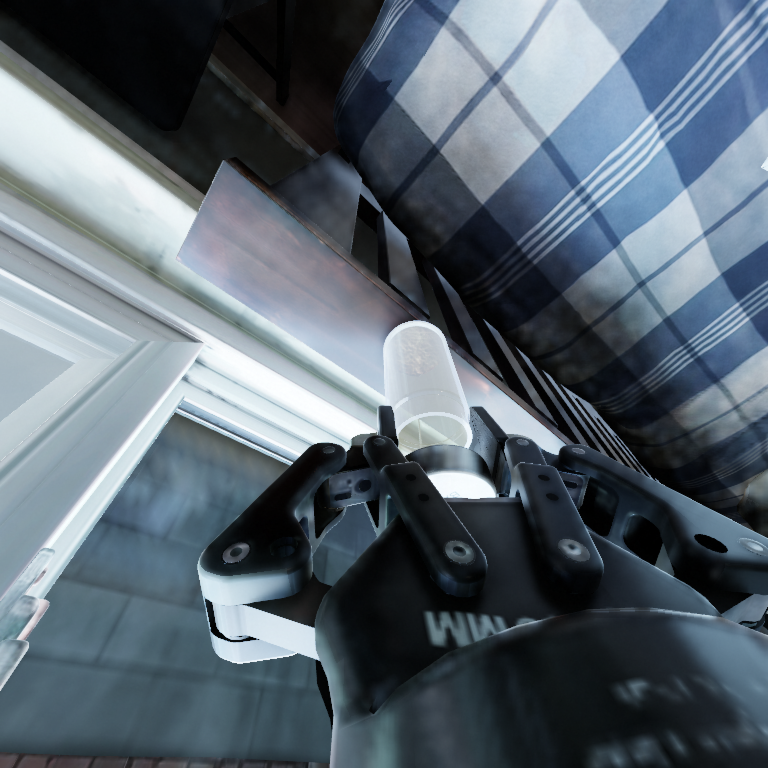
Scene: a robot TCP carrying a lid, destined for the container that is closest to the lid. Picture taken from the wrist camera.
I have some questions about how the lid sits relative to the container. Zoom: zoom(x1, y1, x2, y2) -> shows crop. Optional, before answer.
zoom(320, 370, 490, 540)
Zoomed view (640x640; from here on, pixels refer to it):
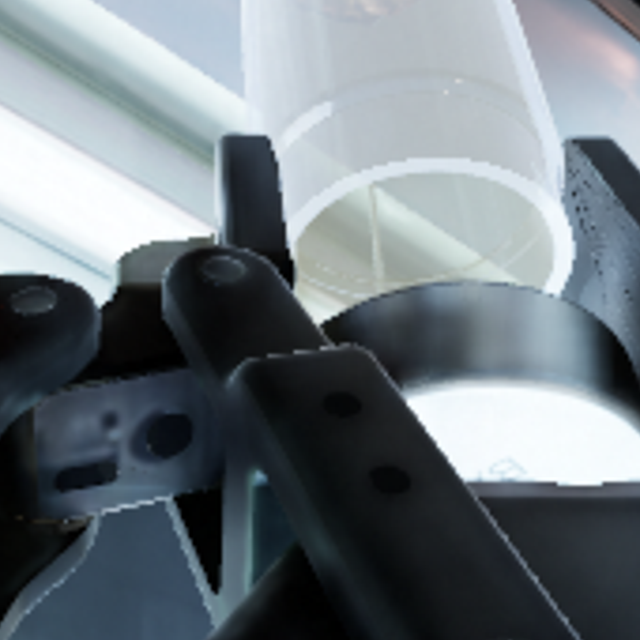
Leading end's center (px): (445, 407)
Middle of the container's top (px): (421, 269)
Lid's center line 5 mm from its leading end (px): (452, 443)
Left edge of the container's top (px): (272, 294)
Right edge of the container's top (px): (575, 243)
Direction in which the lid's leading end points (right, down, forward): [-0.03, -0.59, 0.80]
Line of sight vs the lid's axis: 53 degrees
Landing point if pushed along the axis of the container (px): (424, 294)
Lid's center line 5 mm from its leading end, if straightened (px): (452, 444)

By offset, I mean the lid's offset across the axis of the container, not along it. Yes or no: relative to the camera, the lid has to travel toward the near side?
Yes

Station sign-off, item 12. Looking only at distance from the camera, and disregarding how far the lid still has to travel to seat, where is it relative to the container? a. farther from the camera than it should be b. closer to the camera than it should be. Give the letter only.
a
